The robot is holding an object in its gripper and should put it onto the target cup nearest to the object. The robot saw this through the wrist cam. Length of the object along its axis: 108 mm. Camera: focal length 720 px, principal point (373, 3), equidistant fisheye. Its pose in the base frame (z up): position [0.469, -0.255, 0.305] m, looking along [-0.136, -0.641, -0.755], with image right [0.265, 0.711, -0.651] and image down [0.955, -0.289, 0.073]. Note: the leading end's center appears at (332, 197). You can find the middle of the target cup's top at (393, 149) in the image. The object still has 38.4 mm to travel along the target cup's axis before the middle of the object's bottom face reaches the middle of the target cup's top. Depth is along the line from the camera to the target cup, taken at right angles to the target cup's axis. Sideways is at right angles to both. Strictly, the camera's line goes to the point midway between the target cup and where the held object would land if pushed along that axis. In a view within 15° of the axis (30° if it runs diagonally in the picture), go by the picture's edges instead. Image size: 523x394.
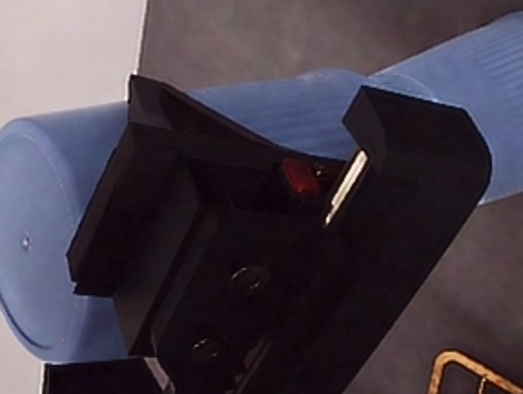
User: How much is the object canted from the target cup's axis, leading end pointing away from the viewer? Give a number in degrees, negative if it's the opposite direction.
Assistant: 7

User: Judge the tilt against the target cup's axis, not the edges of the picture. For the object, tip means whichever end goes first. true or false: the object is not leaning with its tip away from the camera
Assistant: false

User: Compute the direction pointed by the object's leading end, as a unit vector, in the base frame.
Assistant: [0.14, -0.10, -0.99]

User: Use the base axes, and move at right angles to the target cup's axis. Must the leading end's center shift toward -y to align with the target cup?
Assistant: Yes

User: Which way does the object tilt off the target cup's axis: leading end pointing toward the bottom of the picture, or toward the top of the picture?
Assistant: Down

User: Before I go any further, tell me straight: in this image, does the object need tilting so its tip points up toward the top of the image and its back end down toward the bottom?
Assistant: Yes

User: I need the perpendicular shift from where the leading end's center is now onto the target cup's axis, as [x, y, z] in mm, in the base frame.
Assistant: [-8.1, -3.3, 0.0]

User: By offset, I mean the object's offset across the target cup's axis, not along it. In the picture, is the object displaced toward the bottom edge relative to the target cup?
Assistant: Yes

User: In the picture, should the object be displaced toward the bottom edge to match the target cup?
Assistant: No

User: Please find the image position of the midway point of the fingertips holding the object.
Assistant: (110, 187)

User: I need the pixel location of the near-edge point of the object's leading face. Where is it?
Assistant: (436, 163)

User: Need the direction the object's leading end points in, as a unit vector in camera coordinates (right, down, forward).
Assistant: [0.60, 0.09, 0.79]

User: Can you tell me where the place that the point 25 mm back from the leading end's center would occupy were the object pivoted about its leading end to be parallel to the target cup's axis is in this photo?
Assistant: (275, 219)

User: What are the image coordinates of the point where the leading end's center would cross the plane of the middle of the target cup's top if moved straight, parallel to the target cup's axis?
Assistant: (405, 169)

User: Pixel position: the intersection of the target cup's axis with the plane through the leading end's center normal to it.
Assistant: (319, 175)
